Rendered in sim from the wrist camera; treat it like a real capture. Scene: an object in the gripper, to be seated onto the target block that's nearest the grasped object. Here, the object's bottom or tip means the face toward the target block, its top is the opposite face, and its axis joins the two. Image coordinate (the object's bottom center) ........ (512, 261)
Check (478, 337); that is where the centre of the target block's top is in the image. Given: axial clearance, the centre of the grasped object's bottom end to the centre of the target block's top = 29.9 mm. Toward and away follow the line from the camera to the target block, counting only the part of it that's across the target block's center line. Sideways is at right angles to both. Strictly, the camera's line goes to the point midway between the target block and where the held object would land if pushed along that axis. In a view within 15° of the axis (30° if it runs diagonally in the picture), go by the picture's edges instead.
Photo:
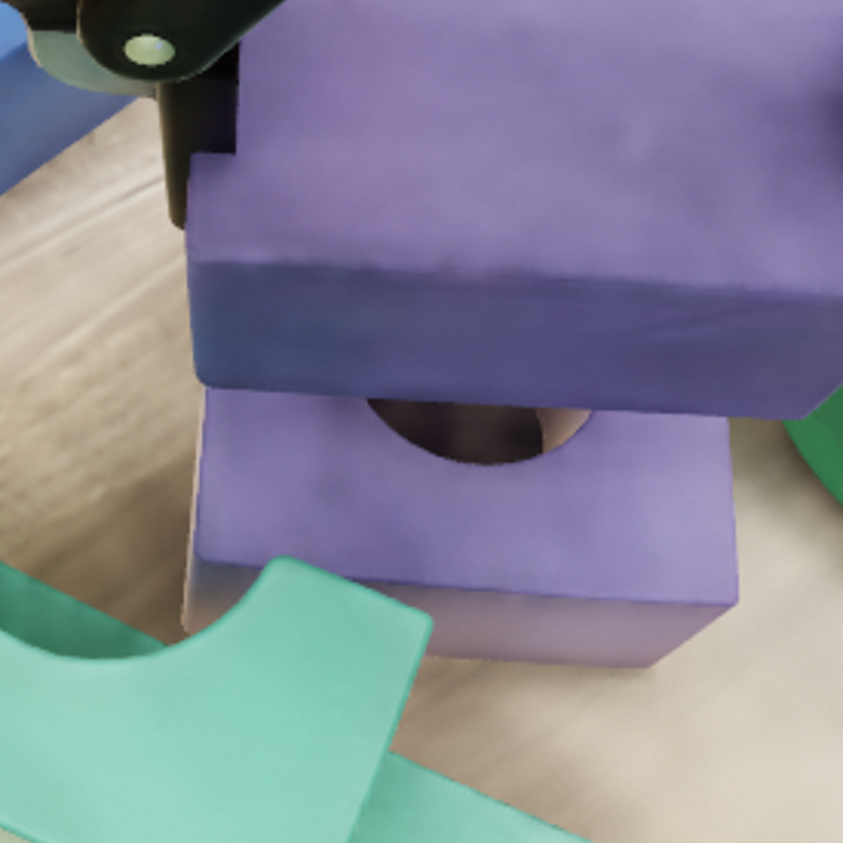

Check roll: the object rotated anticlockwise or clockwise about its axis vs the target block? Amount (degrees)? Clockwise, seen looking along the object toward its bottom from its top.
2° anticlockwise
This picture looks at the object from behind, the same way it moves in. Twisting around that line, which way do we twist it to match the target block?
Clockwise.
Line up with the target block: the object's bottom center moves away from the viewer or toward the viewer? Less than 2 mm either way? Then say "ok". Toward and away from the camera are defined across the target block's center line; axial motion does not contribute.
Away
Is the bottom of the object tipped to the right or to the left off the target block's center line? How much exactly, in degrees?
0°
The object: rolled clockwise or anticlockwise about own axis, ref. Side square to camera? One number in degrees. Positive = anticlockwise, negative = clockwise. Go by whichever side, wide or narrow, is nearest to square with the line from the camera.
23
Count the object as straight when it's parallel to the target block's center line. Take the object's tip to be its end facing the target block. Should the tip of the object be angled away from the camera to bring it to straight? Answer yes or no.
no
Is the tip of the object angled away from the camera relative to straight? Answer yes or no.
yes
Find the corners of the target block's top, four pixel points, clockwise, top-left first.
(233, 94), (705, 153), (744, 609), (187, 566)
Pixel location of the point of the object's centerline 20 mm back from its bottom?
(546, 185)
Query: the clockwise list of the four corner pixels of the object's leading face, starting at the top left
(213, 107), (783, 150), (812, 423), (192, 391)
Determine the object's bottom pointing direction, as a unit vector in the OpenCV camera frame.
[-0.04, 0.39, 0.92]
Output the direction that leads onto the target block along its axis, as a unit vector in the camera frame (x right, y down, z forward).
[-0.10, 0.48, 0.87]
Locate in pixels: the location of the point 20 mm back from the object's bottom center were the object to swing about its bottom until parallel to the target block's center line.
(554, 171)
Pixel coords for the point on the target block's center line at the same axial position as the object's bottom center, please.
(530, 226)
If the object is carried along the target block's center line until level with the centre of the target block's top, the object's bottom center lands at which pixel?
(462, 369)
